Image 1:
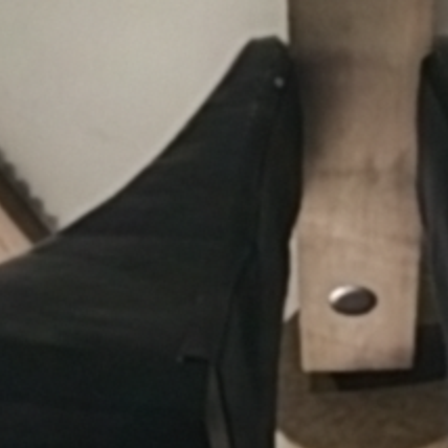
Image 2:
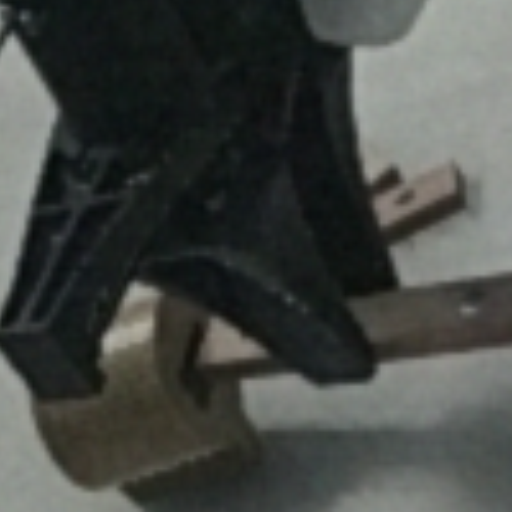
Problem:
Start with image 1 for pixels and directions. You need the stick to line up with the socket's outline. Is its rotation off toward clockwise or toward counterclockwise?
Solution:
It's off toward counterclockwise.
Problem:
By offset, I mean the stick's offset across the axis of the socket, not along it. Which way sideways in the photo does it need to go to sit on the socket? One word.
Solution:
right
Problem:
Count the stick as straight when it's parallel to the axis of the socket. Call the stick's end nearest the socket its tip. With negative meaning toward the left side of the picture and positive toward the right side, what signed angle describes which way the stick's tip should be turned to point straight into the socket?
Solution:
+13°
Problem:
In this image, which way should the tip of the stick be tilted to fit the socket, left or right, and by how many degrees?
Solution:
Right, 13 degrees
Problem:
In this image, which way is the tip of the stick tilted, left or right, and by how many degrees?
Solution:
Left, 13 degrees
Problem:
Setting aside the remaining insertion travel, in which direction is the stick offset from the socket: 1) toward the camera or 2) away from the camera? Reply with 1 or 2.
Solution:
1
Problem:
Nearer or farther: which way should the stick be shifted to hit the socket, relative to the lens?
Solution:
Farther
